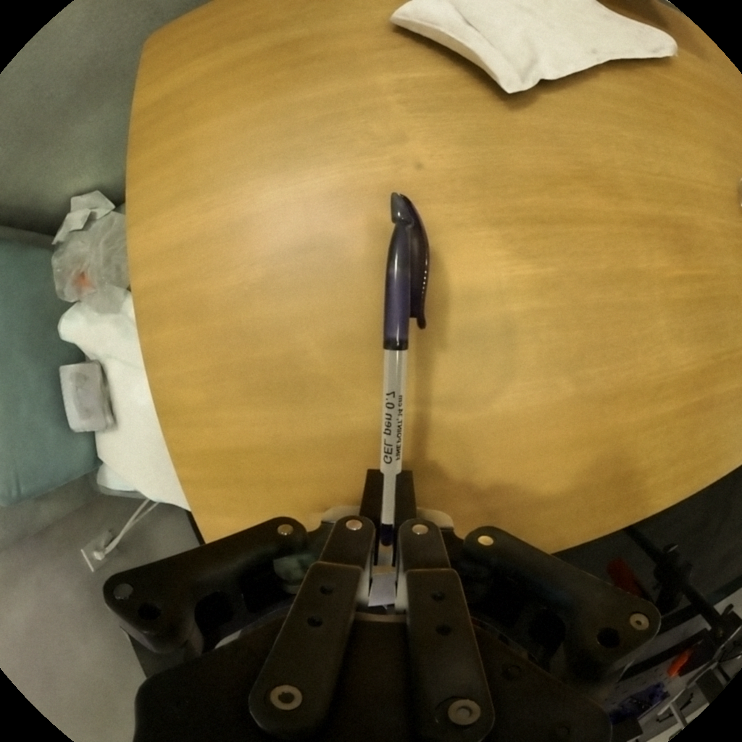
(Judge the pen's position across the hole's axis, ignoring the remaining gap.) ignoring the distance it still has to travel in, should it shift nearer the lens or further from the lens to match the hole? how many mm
nearer the lens, 6.0 mm
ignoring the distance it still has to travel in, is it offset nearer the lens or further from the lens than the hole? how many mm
further from the lens, 6.0 mm
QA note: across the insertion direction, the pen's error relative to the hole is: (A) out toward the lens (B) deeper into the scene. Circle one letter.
B
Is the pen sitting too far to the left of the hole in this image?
No
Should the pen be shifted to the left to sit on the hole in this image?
Yes
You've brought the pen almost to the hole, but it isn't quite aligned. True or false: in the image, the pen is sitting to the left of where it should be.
False
